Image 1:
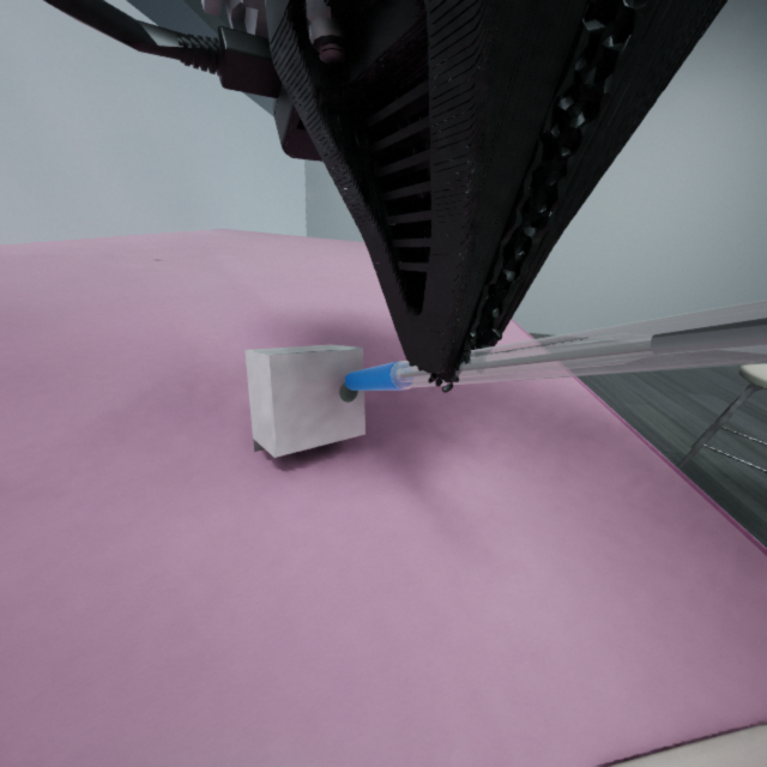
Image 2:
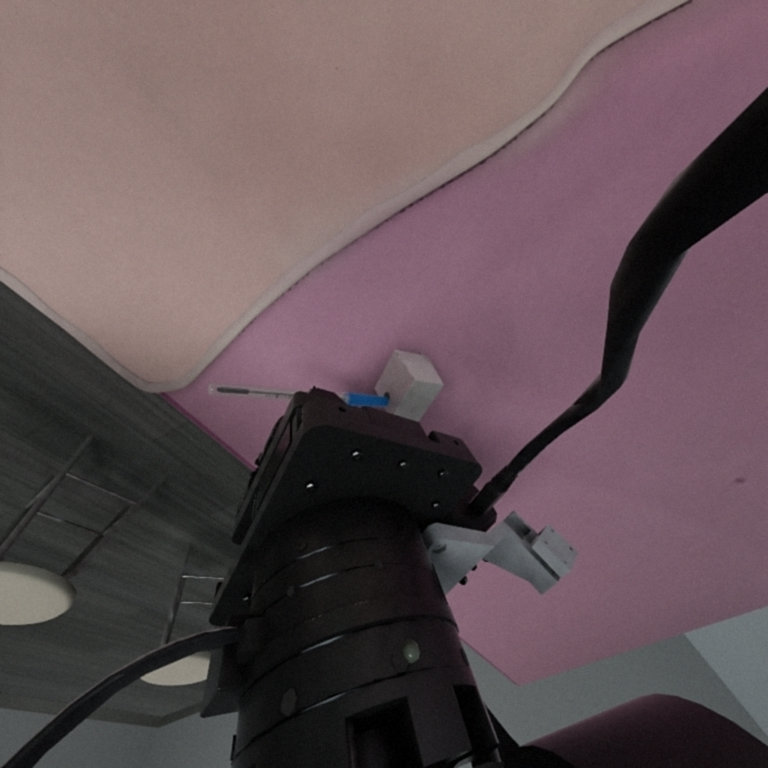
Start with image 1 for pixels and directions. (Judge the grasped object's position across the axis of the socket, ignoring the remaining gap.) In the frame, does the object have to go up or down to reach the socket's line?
It has to go down in the frame.
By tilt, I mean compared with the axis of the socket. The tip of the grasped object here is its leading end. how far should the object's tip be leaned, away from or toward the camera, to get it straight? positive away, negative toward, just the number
-12.5°
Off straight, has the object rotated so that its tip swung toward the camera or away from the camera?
Away from the camera
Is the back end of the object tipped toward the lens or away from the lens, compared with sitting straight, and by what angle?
Toward the lens, 12.5°
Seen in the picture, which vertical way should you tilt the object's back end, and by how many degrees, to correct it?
Down, 7.5°
